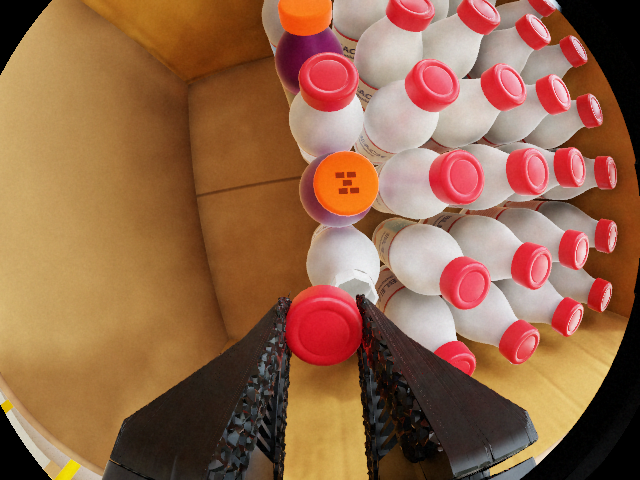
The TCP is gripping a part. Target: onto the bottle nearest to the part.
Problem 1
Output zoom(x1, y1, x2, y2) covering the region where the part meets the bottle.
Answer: zoom(250, 230, 410, 390)
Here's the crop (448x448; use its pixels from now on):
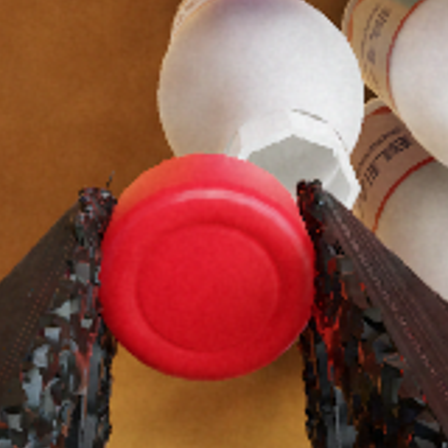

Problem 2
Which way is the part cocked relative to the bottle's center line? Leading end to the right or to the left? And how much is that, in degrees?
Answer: left, 1 deg

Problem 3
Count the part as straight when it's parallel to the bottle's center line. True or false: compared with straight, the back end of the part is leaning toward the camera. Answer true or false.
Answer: true

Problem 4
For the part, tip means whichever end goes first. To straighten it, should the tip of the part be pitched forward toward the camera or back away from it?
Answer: The tip should be pitched forward toward the camera.

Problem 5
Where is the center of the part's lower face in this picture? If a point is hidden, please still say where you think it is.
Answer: x=205, y=251

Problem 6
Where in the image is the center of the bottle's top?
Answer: x=292, y=192

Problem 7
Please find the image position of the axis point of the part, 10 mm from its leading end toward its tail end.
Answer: x=206, y=278

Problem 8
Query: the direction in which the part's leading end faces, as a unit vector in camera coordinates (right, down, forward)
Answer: [0.00, -0.06, 1.00]

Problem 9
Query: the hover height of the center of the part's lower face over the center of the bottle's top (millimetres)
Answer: 21.1 mm

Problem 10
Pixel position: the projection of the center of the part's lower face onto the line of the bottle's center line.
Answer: x=310, y=247

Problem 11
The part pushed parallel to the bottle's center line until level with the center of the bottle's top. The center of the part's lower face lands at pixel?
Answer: x=204, y=194

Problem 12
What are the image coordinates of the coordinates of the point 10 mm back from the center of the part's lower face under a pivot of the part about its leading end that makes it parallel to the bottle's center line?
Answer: x=206, y=285

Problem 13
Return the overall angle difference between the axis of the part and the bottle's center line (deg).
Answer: 6 deg
